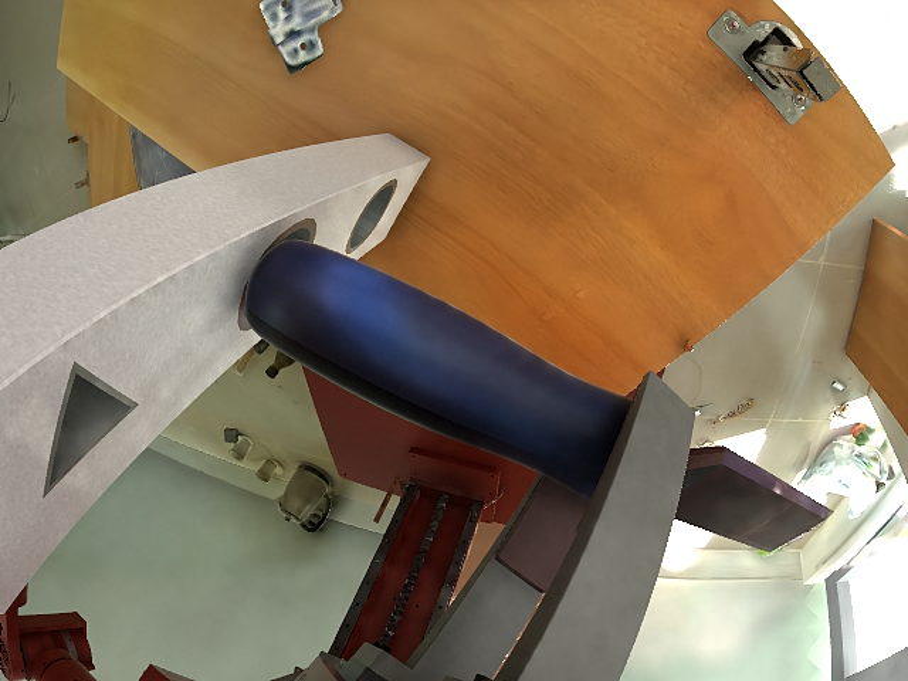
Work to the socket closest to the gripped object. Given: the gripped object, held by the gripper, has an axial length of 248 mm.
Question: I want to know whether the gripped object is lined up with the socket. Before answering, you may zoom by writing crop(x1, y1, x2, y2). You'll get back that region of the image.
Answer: crop(60, 20, 600, 560)
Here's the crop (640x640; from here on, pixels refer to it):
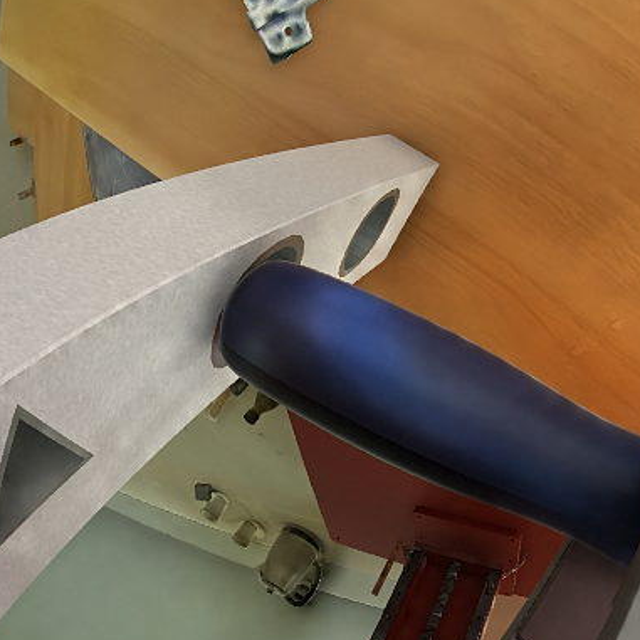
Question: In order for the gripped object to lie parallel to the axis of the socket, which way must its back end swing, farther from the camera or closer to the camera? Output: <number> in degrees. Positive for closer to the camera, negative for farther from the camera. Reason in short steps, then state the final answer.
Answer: If it were straight, the gripped object would be seen about 69° from end-on
It's seen about 69° from end-on
Its back end leans 69 - 69 = 0°
Final answer: 0
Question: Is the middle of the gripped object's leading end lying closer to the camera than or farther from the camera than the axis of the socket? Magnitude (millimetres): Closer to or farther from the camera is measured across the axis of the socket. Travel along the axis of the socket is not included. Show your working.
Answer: Leading end at (235, 303), socket at (258, 302)
Gap along the axis ≈ 1.6 mm
Pushed straight in, it lands at (230, 300)
Its miss has a component of 24.9 px closer to the camera
Scale that way ≈ 1.37 px/mm
Offset = 24.9 / 1.37 = 18.2 mm
Final answer: closer, 18.2 mm
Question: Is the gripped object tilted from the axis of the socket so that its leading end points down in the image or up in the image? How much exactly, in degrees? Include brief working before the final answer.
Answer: Leading end at (235, 303)
50 mm back along its center line: (427, 400)
If it were straight, that would be at (414, 424)
The difference has a component of 27.1 px up in the image
At about 4.48 px/mm, that's 27.1 / 4.48 = 6.0 mm
Its back end leans asin(6.0 / 50) = 7° that way, so its leading end points down in the image
Final answer: down, 7 degrees
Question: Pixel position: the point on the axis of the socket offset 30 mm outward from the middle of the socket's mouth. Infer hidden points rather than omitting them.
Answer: (349, 364)
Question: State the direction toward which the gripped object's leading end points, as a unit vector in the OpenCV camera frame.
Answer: [-0.89, -0.44, -0.11]
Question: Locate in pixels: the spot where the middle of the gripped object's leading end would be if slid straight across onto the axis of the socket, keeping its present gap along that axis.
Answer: (263, 305)
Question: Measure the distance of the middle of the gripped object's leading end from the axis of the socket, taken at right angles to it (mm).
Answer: 18.6 mm
